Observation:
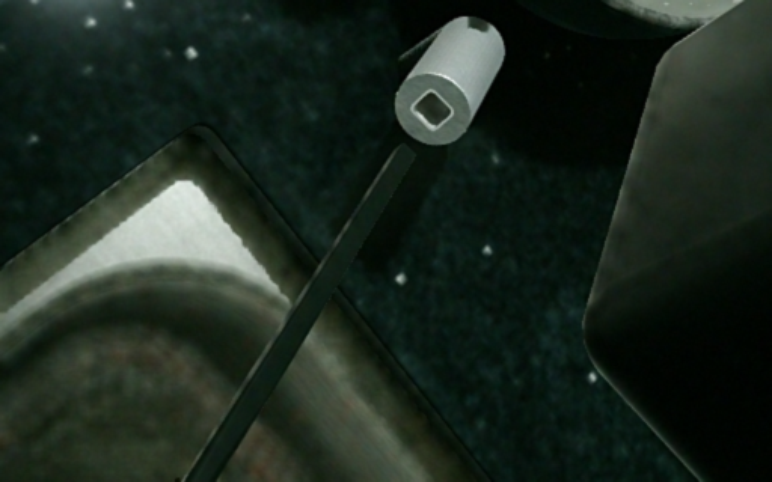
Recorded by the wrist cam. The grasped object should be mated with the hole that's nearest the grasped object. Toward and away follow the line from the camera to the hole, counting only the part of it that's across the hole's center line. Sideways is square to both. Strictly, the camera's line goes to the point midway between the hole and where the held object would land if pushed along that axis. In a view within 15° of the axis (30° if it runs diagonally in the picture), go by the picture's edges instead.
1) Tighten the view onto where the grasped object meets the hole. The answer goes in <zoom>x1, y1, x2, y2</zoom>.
<zoom>350, 50, 520, 220</zoom>
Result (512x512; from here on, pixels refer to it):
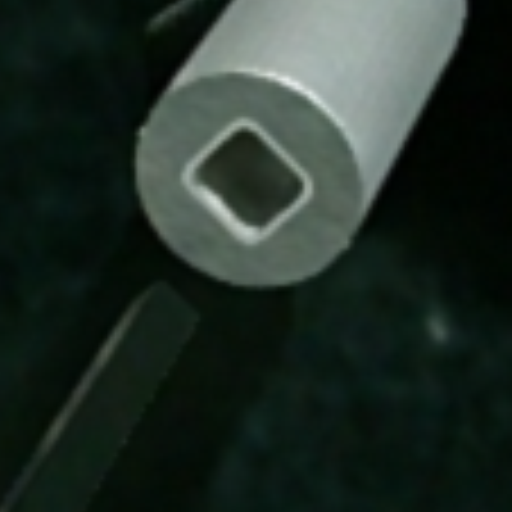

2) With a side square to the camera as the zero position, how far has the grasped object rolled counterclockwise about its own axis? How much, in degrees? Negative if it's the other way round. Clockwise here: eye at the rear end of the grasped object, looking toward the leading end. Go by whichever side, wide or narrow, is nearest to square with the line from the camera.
-15

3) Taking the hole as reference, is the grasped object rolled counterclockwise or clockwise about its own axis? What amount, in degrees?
clockwise, 1°

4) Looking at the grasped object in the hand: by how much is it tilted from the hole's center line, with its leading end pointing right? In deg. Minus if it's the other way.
0

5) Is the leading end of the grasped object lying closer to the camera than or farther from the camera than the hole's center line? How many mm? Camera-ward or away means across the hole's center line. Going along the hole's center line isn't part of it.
farther, 4 mm

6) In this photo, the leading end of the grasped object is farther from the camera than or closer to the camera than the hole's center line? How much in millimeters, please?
farther, 4 mm
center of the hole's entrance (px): x=247, y=182
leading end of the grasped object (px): x=166, y=309
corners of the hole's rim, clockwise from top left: x=184, y=177, x=244, y=121, x=311, y=187, x=249, y=241
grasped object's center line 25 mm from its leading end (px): x=89, y=432
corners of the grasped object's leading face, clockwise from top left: x=127, y=305, x=164, y=272, x=205, y=313, x=167, y=345
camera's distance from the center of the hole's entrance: 28.1 cm
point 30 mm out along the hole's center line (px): x=163, y=314
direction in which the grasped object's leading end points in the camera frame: [0.30, -0.54, 0.79]
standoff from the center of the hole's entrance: 23 mm
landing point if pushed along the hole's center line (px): x=230, y=208
